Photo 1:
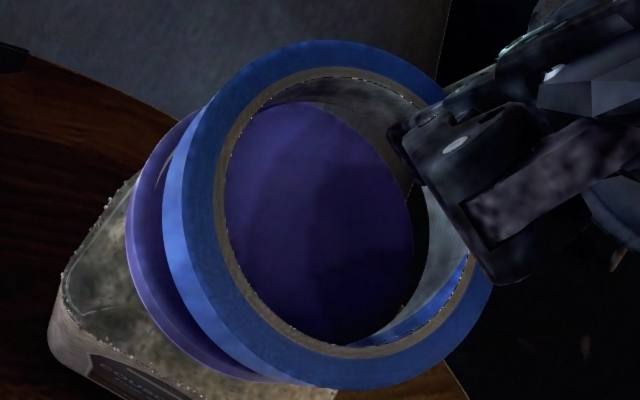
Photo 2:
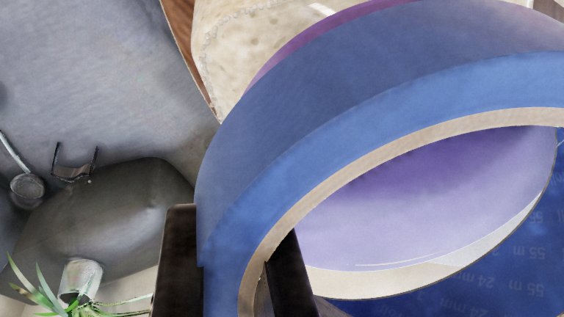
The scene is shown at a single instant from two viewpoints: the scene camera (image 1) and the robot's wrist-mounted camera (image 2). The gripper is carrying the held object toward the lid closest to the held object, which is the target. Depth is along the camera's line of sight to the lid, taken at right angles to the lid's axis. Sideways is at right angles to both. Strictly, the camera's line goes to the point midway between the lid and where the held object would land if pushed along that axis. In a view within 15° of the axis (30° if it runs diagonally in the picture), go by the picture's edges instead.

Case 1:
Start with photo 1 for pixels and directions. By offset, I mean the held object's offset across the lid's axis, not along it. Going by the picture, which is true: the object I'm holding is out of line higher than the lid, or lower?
lower
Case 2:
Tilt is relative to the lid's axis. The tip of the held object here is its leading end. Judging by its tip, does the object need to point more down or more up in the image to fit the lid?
down
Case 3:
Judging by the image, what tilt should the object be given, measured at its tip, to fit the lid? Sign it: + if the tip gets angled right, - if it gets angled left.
3°
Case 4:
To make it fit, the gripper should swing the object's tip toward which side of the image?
Right
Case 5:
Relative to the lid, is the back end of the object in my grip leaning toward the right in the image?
Yes
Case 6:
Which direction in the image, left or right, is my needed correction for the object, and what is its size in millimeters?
Left, 8 mm
